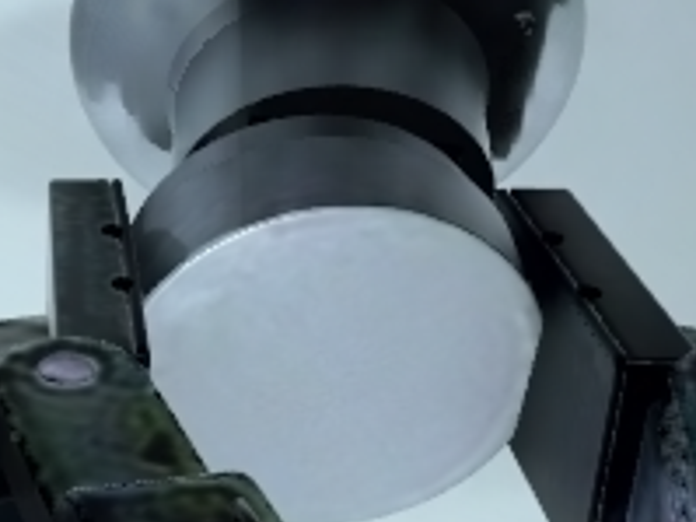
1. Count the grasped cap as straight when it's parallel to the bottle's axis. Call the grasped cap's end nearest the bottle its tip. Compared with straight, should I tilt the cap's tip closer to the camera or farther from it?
Closer to the camera.
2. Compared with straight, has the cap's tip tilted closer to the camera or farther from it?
Farther from the camera.
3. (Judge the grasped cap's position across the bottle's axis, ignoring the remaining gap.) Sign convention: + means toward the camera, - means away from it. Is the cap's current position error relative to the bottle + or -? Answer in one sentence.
The error is -.
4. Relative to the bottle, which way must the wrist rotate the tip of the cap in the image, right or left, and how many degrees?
Right, 6 degrees
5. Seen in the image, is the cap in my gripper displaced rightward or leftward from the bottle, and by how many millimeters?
Leftward, 3.0 mm
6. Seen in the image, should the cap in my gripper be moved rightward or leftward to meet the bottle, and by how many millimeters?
Rightward, 3.0 mm
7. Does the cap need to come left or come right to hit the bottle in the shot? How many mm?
Right, 3.0 mm
